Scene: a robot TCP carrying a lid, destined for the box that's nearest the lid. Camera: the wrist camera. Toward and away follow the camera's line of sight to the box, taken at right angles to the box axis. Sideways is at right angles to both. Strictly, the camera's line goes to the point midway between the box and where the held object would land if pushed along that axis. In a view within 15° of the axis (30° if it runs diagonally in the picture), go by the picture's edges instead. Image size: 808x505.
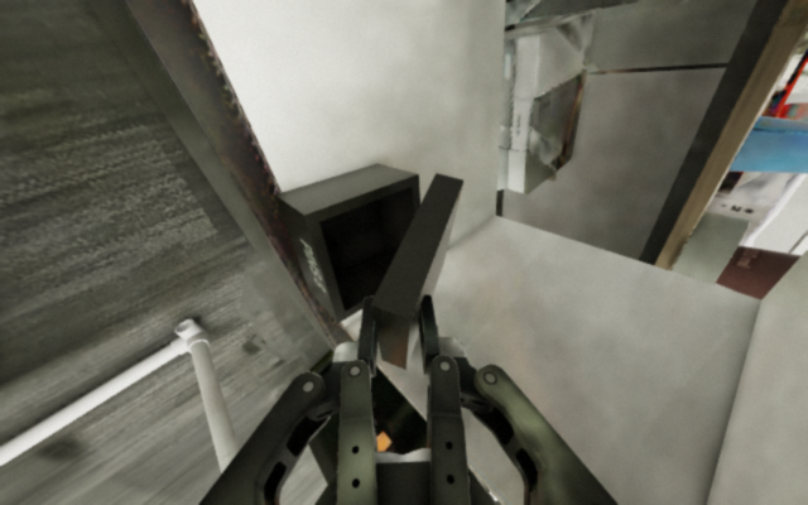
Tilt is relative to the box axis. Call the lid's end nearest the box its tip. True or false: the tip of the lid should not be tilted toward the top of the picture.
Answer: False
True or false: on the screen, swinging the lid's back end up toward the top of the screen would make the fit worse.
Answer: True
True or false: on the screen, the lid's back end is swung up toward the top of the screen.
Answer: True
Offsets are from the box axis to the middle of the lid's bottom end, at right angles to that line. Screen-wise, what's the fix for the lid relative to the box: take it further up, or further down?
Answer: Take it further up on the screen.
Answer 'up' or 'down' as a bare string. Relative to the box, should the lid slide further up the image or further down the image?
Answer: up
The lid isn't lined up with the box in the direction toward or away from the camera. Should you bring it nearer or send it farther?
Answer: Farther
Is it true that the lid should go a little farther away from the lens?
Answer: Yes
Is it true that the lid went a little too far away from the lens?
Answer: No
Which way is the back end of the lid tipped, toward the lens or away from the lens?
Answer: Away from the lens
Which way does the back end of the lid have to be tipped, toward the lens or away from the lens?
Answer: Toward the lens
